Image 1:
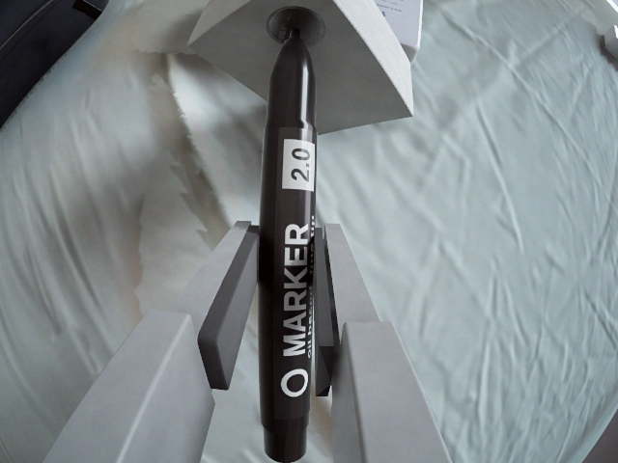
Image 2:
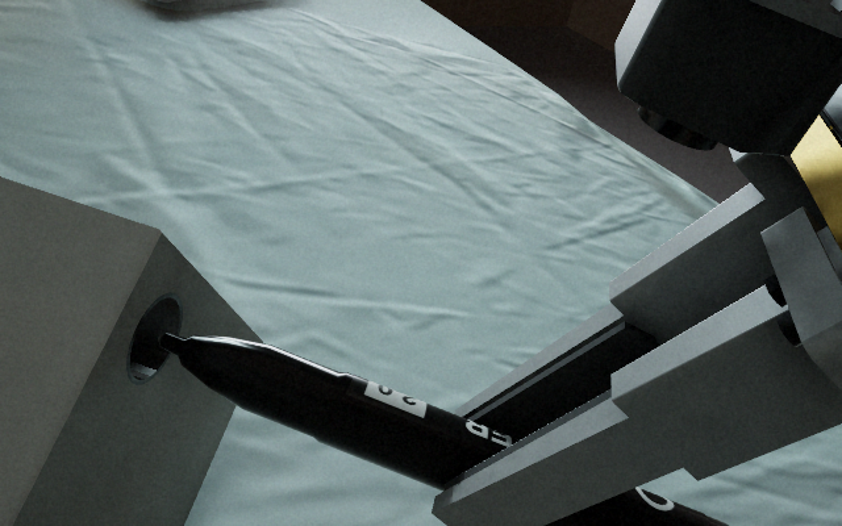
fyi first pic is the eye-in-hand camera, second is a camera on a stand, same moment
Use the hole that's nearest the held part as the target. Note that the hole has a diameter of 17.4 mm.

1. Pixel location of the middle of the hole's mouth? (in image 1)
[295, 28]
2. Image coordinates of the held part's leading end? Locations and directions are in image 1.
[295, 28]
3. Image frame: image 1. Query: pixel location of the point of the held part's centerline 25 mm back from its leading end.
[292, 91]
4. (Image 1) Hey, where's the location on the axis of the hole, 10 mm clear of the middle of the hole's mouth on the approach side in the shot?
[291, 48]
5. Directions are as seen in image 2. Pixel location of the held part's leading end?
[157, 337]
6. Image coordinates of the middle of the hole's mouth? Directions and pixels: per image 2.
[156, 338]
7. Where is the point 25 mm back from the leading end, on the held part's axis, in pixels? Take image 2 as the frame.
[272, 383]
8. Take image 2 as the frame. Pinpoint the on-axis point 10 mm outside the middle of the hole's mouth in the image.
[200, 354]
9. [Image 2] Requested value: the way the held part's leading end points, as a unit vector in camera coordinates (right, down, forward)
[-0.93, -0.37, -0.02]
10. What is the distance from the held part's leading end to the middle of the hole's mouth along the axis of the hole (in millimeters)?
0.3
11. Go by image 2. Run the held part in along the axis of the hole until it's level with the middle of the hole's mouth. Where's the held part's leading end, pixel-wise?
[156, 337]
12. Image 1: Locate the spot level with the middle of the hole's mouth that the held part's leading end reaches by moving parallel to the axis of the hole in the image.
[296, 27]
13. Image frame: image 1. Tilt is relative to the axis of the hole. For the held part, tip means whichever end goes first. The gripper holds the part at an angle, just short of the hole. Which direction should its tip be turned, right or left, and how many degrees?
Right, 7 degrees
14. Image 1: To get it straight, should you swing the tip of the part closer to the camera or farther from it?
farther
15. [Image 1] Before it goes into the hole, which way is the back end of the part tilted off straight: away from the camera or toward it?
The back end is tilted 8° away from the camera.
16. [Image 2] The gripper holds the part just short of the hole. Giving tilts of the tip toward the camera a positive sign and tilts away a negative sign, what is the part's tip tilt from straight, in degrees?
+10°
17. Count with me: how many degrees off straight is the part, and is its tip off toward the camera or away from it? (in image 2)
10 degrees, toward the camera.
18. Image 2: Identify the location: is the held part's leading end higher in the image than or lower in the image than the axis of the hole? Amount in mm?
0.3 mm higher
